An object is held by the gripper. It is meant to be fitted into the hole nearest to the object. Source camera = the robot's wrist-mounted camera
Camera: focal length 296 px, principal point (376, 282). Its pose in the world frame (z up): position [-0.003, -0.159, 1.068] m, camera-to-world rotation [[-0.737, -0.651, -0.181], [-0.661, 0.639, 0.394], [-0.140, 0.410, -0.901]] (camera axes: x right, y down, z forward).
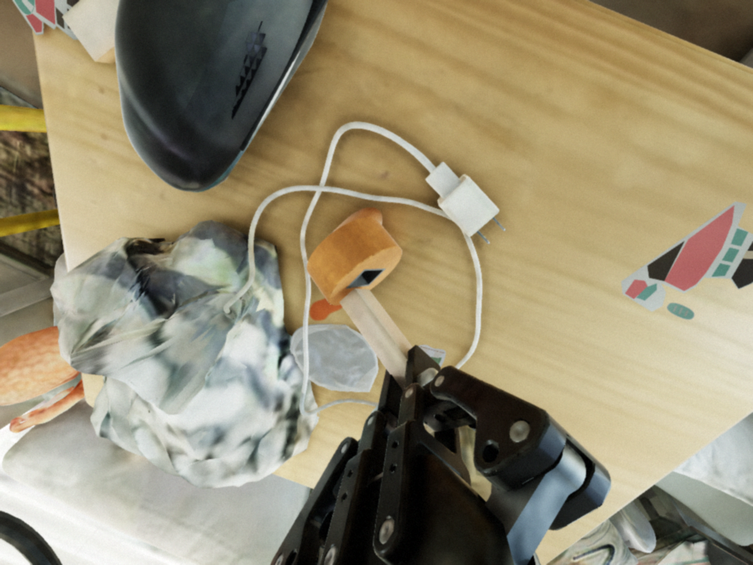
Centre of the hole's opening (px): (366, 278)
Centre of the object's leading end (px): (354, 295)
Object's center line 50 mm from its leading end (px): (400, 358)
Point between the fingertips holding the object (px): (413, 366)
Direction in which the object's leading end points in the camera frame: [-0.59, -0.76, 0.27]

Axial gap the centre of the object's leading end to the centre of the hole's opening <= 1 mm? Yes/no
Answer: No
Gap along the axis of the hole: 4.8 mm
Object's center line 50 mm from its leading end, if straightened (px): (400, 358)

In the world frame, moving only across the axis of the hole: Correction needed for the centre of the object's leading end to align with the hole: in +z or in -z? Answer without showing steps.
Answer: -z

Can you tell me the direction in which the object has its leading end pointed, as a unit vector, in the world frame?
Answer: [0.88, 0.01, -0.48]

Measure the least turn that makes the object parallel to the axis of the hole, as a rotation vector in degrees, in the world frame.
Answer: [0, 0, 0]

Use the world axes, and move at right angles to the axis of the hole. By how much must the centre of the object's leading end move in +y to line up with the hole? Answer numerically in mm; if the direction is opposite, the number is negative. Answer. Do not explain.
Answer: -11.4

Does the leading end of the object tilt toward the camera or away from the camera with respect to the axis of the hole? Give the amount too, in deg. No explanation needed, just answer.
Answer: 0°

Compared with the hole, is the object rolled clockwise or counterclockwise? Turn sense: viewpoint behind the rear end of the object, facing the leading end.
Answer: Clockwise

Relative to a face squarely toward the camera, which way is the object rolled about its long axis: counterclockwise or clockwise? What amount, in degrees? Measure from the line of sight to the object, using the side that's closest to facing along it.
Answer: Counterclockwise, 20°

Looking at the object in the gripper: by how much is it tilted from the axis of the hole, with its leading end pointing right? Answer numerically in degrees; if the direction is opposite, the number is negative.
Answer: 0

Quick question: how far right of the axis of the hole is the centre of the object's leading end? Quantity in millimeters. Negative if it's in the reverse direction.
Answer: -13.2
